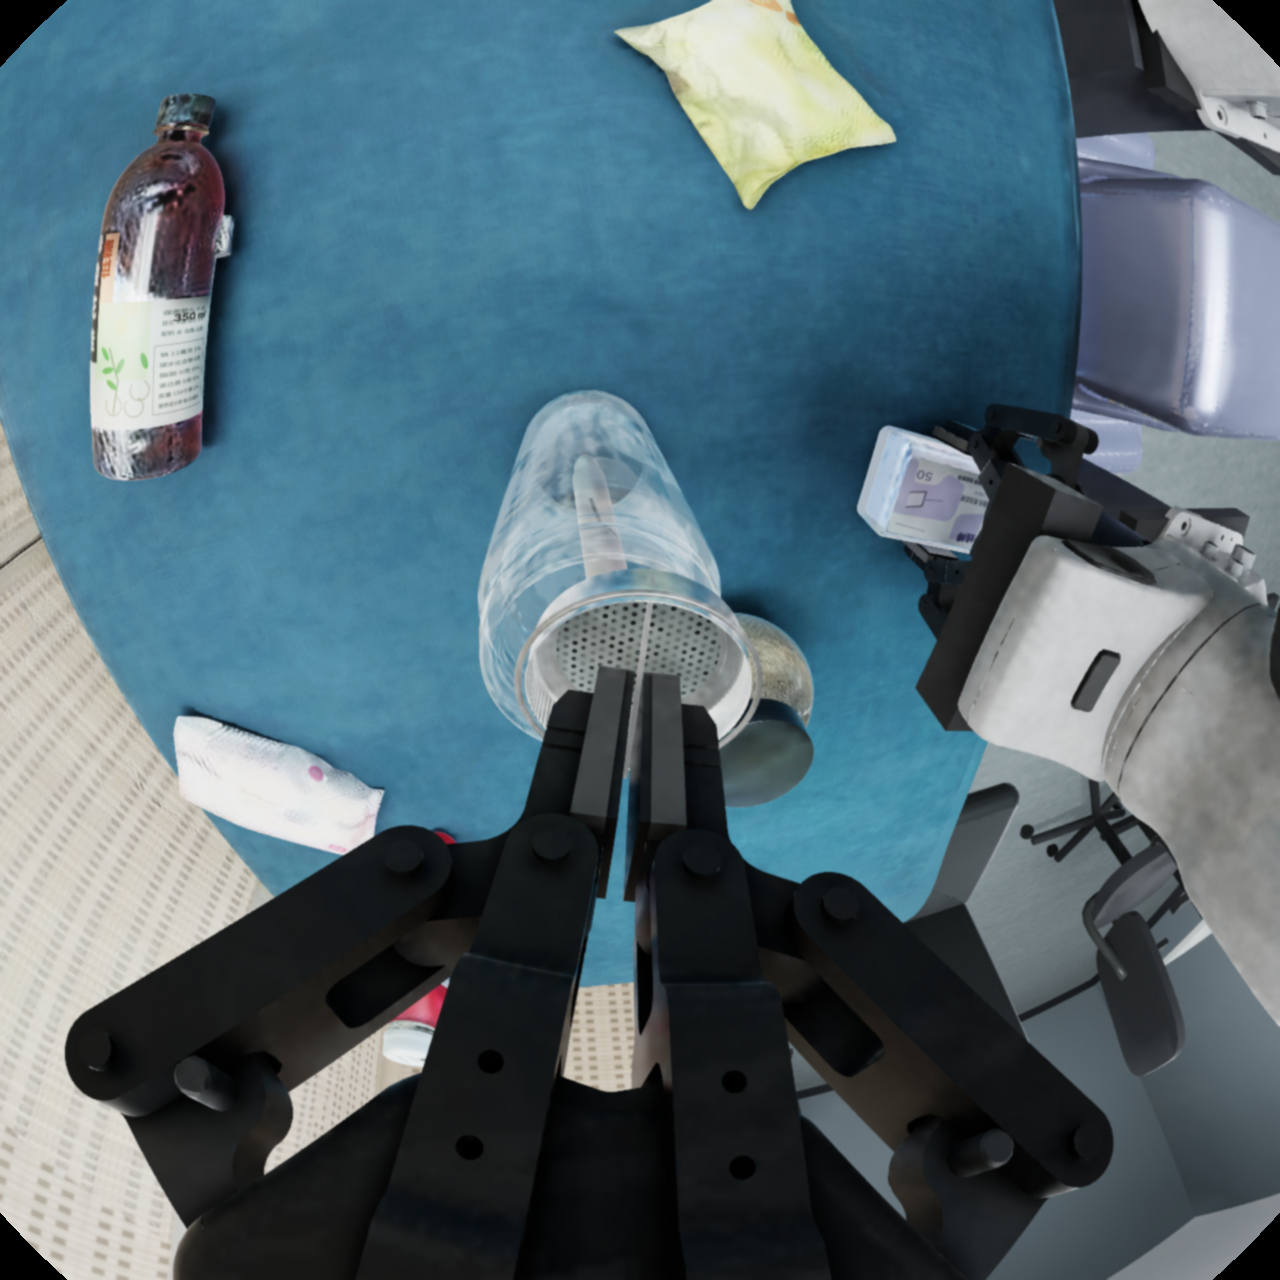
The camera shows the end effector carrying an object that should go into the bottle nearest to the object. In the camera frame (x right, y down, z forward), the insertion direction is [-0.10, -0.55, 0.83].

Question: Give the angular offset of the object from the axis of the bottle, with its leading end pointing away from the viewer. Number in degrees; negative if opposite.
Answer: -5
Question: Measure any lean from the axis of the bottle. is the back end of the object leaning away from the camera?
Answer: yes
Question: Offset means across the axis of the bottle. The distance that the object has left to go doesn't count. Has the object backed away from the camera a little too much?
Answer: No
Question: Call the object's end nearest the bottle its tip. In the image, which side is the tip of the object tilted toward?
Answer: Right
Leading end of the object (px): (638, 651)
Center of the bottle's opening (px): (605, 664)
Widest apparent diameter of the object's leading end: 198 px
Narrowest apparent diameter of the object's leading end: 152 px
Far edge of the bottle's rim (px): (618, 746)
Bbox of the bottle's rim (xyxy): [491, 560, 718, 747]
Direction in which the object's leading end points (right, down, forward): [-0.01, -0.63, 0.77]
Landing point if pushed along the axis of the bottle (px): (636, 638)
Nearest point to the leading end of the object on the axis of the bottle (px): (607, 677)
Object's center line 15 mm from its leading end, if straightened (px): (645, 693)
